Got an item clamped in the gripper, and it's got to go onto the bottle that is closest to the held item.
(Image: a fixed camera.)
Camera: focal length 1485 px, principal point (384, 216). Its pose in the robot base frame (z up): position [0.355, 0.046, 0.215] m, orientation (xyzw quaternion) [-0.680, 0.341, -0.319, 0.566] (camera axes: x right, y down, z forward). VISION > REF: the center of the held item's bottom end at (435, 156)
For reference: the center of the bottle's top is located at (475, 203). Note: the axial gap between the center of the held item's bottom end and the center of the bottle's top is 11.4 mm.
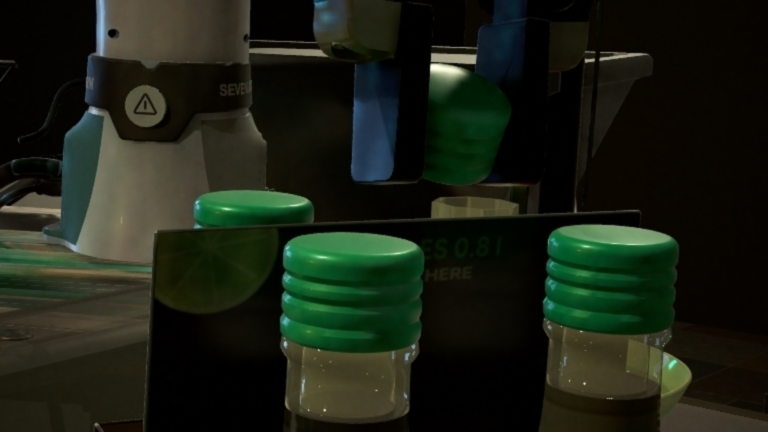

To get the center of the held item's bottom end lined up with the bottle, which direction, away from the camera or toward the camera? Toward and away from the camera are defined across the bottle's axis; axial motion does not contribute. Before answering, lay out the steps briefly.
Bottom at (435, 156), bottle at (475, 203)
Gap along the axis ≈ 11.4 mm
Pushed straight on, it lands at (432, 206)
Its miss has a component of 5.7 px toward the camera
Scale that way ≈ 0.64 px/mm
Offset = 5.7 / 0.64 = 8.9 mm
=> Away

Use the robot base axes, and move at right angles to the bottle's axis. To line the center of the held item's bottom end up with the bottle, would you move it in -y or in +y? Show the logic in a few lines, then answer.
Move right ≈ 9.7 mm, along [0.52, -0.86, 0.00]
Move away from the camera ≈ 8.9 mm, along [0.86, 0.52, 0.00]
y: 9.7 × -0.86 + 8.9 × 0.52 = -3.7 mm
=> -y

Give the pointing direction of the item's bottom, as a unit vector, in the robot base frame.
[0.17, 0.39, -0.90]

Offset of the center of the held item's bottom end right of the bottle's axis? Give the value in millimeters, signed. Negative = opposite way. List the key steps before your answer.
Bottom at (435, 156), bottle at (475, 203)
Gap along the axis ≈ 11.4 mm
Pushed straight on, it lands at (432, 206)
Its miss has a component of 42.6 px left
Scale that way ≈ 4.38 px/mm
Offset = 42.6 / 4.38 = 9.7 mm
=> -9.7

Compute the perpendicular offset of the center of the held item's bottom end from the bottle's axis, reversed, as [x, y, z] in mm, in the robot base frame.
[12.6, -3.7, 0.0]

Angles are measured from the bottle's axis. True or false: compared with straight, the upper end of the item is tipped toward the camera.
True

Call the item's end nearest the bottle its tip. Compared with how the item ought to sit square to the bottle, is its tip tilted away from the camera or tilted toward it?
Away from the camera

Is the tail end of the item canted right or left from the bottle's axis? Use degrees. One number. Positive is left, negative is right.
-14
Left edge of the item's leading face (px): (380, 140)
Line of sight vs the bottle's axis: 82°
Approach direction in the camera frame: [-0.05, 0.99, 0.16]
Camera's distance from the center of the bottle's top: 34.5 cm
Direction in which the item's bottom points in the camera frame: [-0.27, 0.82, 0.50]
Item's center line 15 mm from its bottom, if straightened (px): (439, 89)
